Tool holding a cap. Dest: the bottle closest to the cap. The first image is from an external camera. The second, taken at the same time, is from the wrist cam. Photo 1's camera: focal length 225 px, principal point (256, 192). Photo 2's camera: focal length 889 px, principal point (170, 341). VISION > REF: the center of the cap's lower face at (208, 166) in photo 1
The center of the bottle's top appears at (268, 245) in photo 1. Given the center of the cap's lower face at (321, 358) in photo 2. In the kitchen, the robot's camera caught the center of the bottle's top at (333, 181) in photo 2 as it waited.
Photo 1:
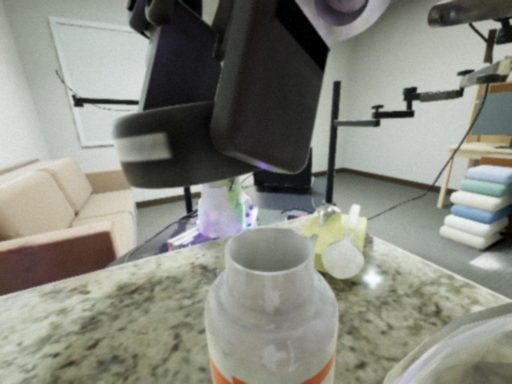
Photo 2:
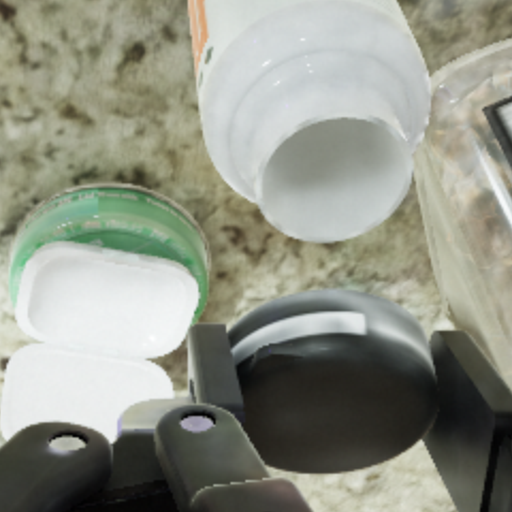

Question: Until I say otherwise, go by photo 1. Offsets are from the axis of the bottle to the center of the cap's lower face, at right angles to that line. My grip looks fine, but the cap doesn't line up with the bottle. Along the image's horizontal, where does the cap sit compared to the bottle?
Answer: To the left of it.
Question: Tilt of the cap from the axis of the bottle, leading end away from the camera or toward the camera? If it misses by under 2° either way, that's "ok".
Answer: ok
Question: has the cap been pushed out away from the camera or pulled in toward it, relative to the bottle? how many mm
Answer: pulled in toward the camera, 8.4 mm
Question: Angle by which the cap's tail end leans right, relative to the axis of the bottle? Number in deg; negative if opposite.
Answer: -6
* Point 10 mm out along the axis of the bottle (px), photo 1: (268, 220)
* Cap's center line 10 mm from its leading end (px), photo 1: (200, 128)
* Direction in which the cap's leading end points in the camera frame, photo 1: [0.14, 0.94, 0.31]
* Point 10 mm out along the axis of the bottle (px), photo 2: (341, 211)
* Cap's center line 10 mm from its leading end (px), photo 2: (325, 401)
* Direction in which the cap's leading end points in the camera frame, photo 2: [0.03, -0.77, 0.64]
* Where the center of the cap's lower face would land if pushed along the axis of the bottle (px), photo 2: (298, 252)
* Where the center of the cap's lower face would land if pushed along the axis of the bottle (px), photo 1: (218, 264)
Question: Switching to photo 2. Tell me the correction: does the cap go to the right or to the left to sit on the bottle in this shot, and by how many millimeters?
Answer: To the right, 10.4 millimeters
